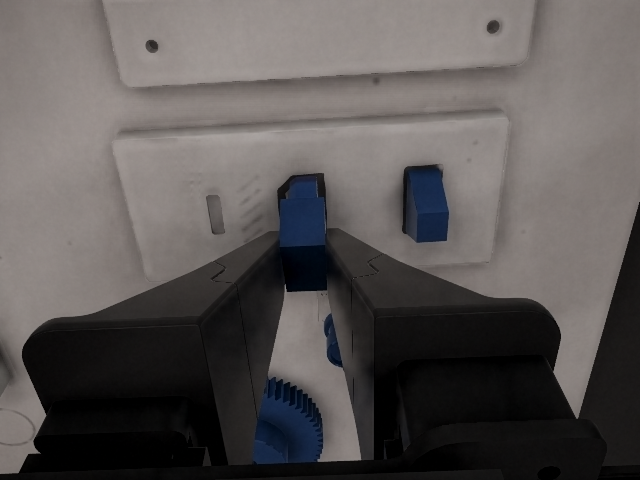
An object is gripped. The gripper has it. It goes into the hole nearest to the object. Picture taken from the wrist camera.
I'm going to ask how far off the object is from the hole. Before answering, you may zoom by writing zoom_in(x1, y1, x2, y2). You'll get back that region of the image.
zoom_in(210, 120, 400, 310)
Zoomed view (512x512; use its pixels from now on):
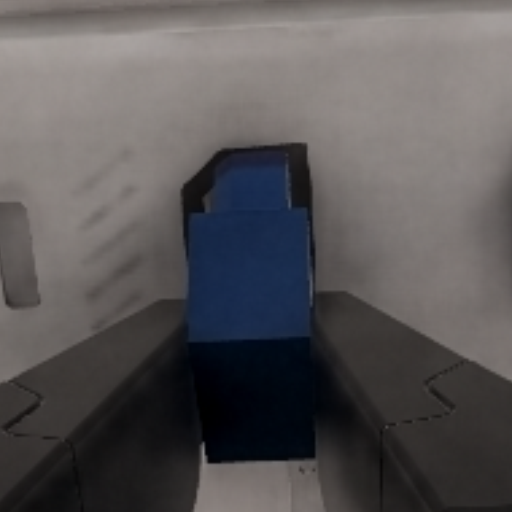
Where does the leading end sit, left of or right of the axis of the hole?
Right
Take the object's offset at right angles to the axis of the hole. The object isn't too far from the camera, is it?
No, it isn't.
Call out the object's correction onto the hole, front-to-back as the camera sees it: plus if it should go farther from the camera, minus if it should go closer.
+6.7 mm
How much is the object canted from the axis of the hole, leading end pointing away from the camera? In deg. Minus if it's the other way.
-20
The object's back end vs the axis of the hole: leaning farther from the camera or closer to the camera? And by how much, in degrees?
Farther, 20 degrees
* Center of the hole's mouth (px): [249, 238]
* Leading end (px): [254, 205]
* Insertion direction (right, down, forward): [-0.03, -0.52, 0.85]
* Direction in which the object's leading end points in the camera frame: [-0.02, -0.78, 0.62]
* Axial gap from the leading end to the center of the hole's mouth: 4.8 mm
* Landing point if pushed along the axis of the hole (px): [254, 186]
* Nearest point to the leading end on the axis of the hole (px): [249, 258]
